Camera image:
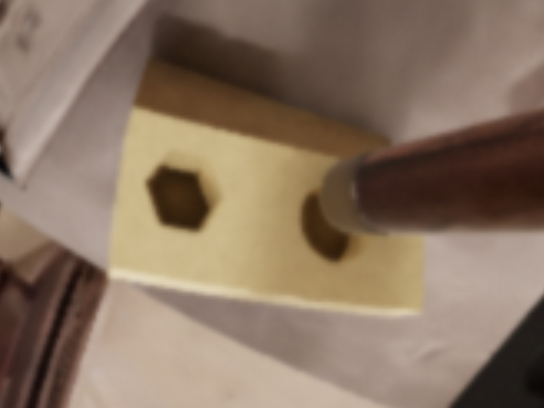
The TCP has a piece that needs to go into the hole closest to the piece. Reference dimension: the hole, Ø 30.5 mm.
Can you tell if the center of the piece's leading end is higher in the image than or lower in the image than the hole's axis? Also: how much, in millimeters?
6.1 mm higher

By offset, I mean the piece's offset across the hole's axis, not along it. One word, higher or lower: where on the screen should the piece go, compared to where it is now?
lower

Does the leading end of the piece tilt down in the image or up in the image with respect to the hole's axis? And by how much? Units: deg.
7 degrees up

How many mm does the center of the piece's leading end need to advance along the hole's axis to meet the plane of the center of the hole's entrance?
Hard to tell from this far: about 12 to 43 mm. A closer look would settle it.
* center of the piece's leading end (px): [350, 196]
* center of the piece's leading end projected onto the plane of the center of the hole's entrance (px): [333, 204]
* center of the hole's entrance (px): [337, 221]
